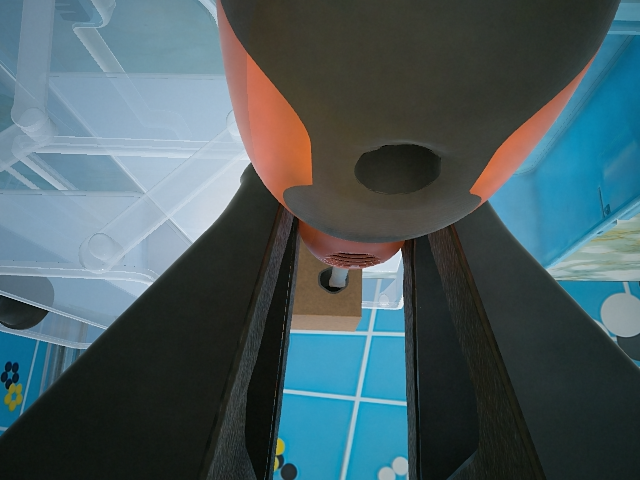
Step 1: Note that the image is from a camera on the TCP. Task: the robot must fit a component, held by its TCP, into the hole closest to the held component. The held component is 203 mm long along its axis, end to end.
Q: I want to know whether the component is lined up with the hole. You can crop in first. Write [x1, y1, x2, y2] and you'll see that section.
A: [270, 240, 370, 340]
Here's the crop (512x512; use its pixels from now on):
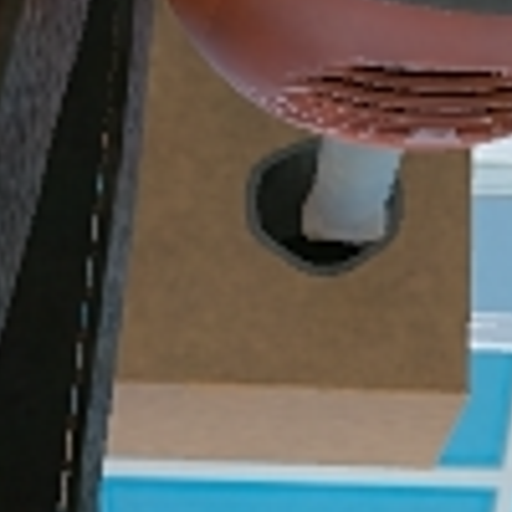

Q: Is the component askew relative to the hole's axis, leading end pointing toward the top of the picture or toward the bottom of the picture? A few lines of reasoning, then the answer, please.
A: Leading end at [340, 236]
50 mm back along its center line: [364, 124]
If it were straight, that would be at [366, 69]
The difference has a component of 54.2 px toward the bottom of the picture
At about 16.25 px/mm, that's 54.2 / 16.25 = 3.3 mm
Its back end leans asin(3.3 / 50) = 4° that way, so its leading end points toward the top of the picture
Final answer: up

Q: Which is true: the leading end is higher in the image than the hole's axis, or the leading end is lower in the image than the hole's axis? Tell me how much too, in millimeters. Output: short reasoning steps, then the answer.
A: Leading end at [340, 236], hole at [324, 201]
Gap along the axis ≈ 0.8 mm
Pushed straight in, it lands at [340, 238]
Its miss has a component of 36.3 px toward the bottom of the picture
Scale that way ≈ 12.87 px/mm
Offset = 36.3 / 12.87 = 2.8 mm
Final answer: 2.8 mm lower

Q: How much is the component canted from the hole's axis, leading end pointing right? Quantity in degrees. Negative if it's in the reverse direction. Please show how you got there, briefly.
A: Leading end at [340, 236]
50 mm back along its center line: [364, 124]
If it were straight, that would be at [366, 69]
The difference has a component of 3.0 px left
At about 16.74 px/mm, that's 3.0 / 16.74 = 0.2 mm
Its back end leans asin(0.2 / 50) = 0° that way
Final answer: 0

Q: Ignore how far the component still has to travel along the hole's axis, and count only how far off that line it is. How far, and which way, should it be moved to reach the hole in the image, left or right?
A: 1.2 mm left

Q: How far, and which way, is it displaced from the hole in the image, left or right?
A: 1.2 mm right
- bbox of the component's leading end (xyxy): [306, 227, 374, 244]
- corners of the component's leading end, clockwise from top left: [307, 227], [374, 230], [374, 244], [306, 241]
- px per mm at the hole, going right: 13.1
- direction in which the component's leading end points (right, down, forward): [0.00, 0.21, 0.98]
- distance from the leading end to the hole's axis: 3.1 mm
